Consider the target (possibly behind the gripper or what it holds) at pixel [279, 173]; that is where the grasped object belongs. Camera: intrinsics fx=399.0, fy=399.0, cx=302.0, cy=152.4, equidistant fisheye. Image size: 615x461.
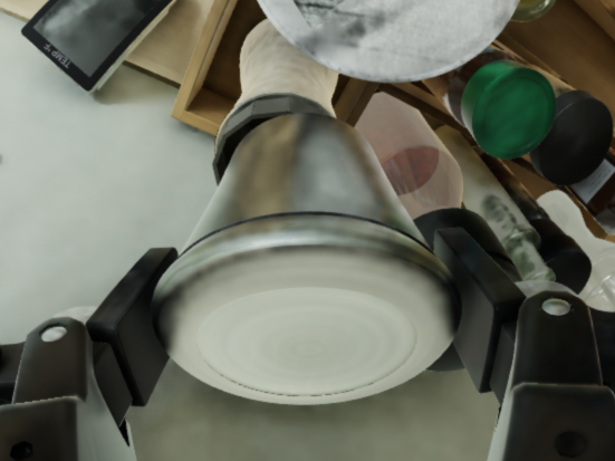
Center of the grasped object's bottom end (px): (304, 180)
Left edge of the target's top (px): (212, 170)
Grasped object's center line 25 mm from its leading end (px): (305, 234)
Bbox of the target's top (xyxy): [213, 111, 345, 226]
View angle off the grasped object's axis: 35.6°
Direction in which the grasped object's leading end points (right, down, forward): [-0.01, -0.53, 0.85]
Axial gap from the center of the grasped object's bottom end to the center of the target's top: 3 mm
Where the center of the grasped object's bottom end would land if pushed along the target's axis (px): (303, 174)

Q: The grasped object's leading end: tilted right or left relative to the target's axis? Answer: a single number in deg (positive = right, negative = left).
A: -0.4

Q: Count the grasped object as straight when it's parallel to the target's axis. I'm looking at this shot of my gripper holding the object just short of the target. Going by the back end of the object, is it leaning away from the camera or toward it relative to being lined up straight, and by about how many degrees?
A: Away from the camera, 4.1°

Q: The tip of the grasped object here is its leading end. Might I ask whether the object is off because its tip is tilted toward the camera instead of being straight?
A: Yes

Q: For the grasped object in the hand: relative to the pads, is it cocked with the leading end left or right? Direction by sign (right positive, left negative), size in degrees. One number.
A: +0.1
